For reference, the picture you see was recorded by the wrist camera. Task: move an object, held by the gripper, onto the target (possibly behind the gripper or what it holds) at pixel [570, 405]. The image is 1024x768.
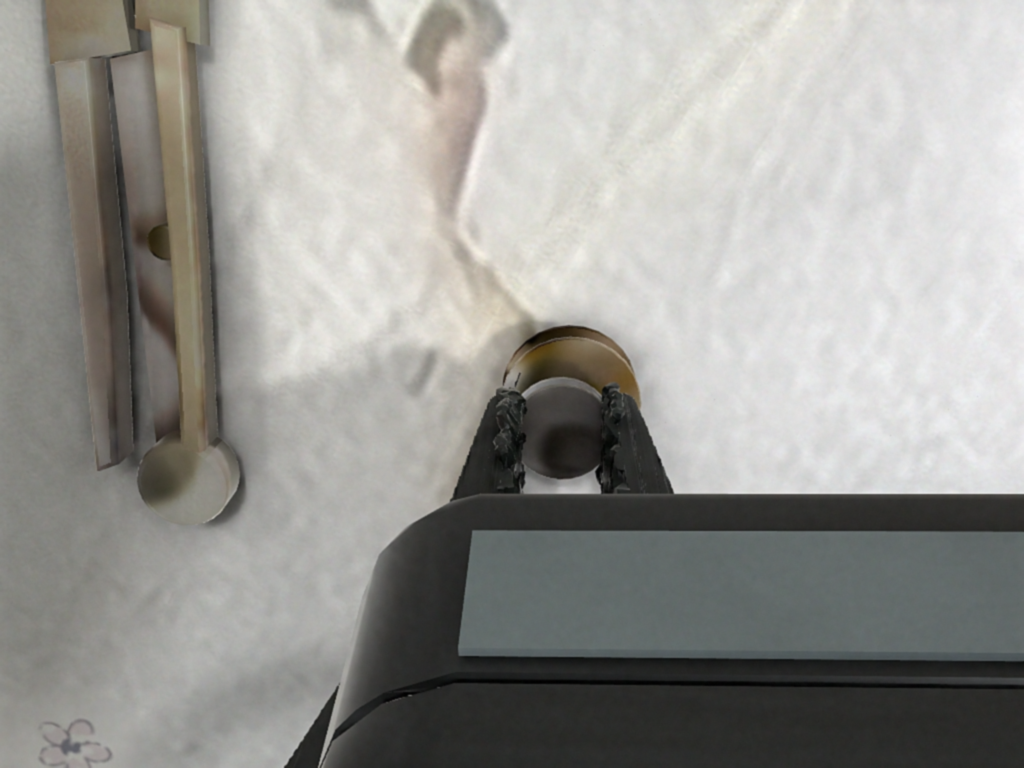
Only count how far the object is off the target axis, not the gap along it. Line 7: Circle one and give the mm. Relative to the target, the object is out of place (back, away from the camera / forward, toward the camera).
Back, away from the camera, 2.6 mm
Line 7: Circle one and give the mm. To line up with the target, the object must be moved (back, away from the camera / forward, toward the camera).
Forward, toward the camera, 2.6 mm
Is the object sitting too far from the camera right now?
Yes
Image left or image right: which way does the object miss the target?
Image left
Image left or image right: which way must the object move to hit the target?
Image right
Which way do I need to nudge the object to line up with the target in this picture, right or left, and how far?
Right, 1.9 mm
